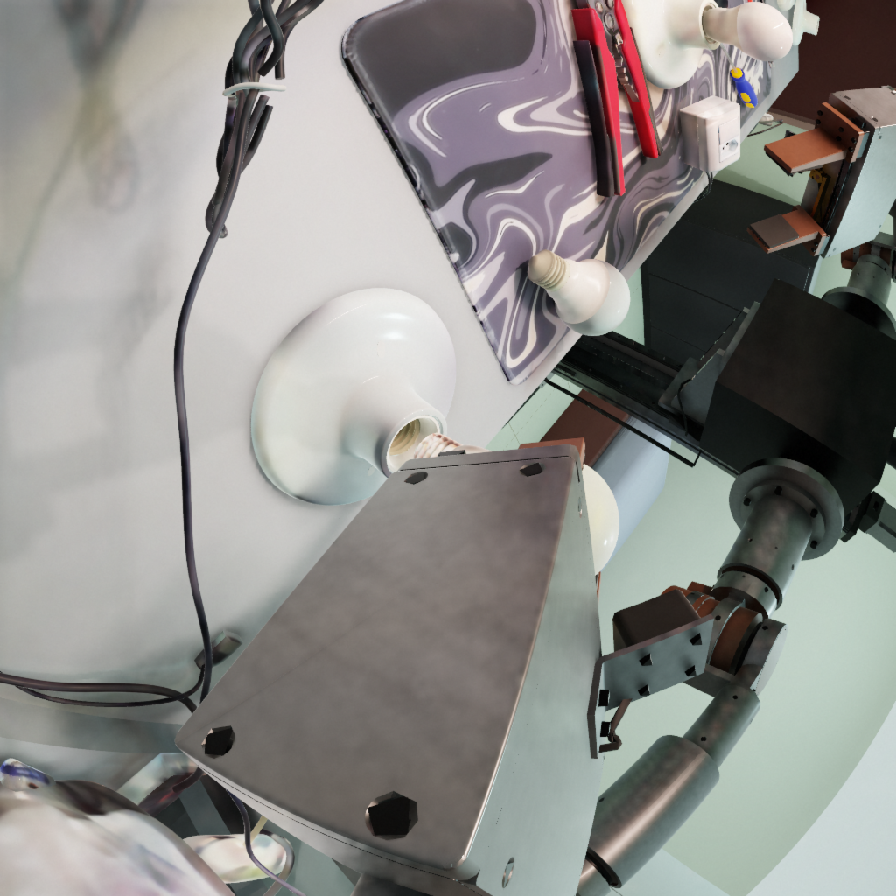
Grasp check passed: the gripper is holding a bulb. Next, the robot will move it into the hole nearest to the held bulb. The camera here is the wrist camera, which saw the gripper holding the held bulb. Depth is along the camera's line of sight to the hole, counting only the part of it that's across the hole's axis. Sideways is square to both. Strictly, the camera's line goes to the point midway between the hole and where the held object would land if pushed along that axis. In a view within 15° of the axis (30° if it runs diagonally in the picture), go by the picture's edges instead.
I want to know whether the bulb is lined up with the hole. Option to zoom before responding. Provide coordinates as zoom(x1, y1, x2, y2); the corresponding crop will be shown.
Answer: zoom(350, 360, 480, 490)
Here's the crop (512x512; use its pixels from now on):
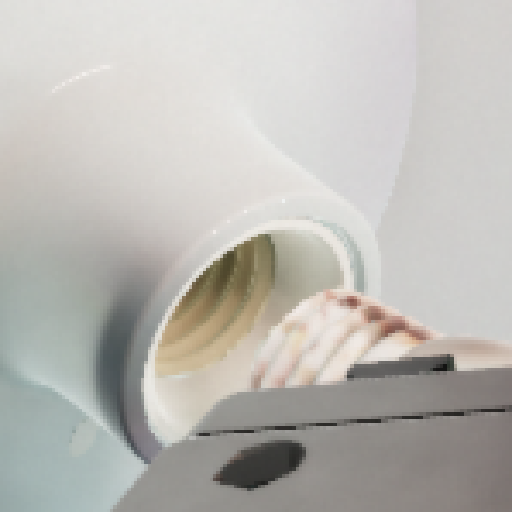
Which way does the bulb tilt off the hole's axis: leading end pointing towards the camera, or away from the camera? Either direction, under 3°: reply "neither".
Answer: neither
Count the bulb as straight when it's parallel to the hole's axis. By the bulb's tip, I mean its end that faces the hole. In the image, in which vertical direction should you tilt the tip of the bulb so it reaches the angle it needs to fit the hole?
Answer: Up
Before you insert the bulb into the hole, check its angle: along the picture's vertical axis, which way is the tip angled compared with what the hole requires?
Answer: Down
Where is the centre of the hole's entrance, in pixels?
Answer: (258, 342)
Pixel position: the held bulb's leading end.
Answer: (272, 353)
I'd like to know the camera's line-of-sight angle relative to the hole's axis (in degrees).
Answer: 52°
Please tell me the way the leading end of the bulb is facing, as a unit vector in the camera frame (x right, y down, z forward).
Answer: [-0.74, -0.40, 0.55]
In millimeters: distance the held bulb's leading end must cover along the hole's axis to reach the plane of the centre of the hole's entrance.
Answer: 2.8 mm
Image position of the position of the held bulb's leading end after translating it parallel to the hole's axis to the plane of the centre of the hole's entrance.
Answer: (259, 343)
